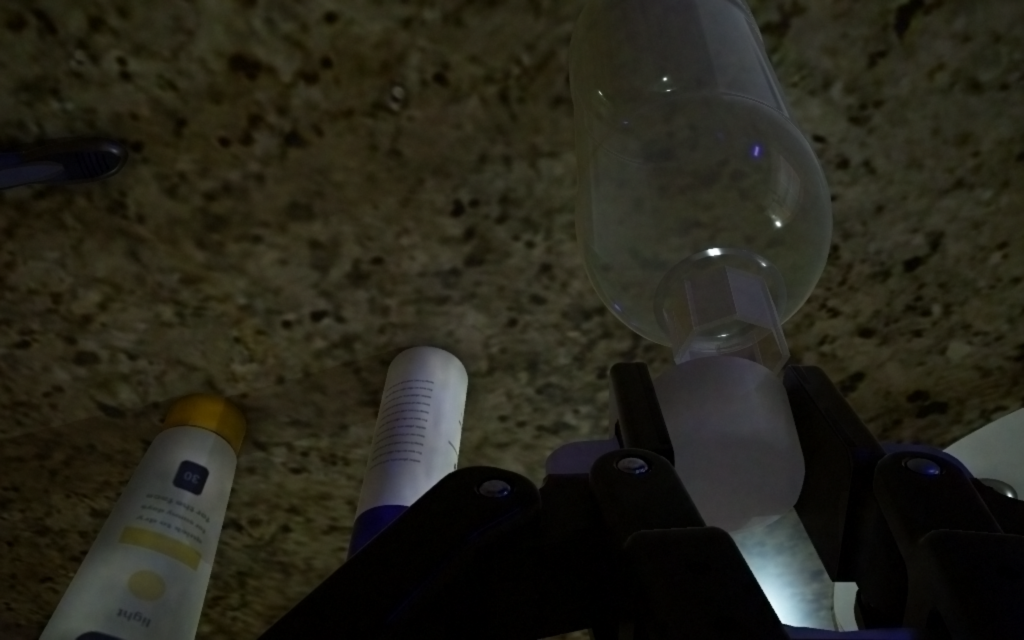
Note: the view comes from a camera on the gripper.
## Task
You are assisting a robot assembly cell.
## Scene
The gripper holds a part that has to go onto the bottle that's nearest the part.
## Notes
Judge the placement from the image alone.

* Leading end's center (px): [711, 411]
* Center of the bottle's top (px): [732, 358]
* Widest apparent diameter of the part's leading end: 153 px
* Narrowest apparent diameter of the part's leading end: 107 px
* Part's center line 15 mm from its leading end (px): [723, 472]
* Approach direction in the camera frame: [0.03, -0.63, 0.77]
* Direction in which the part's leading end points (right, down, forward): [0.04, -0.62, 0.78]
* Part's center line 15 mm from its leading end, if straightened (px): [724, 472]
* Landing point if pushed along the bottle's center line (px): [701, 357]
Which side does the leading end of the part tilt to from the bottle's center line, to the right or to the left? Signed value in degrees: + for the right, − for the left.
0
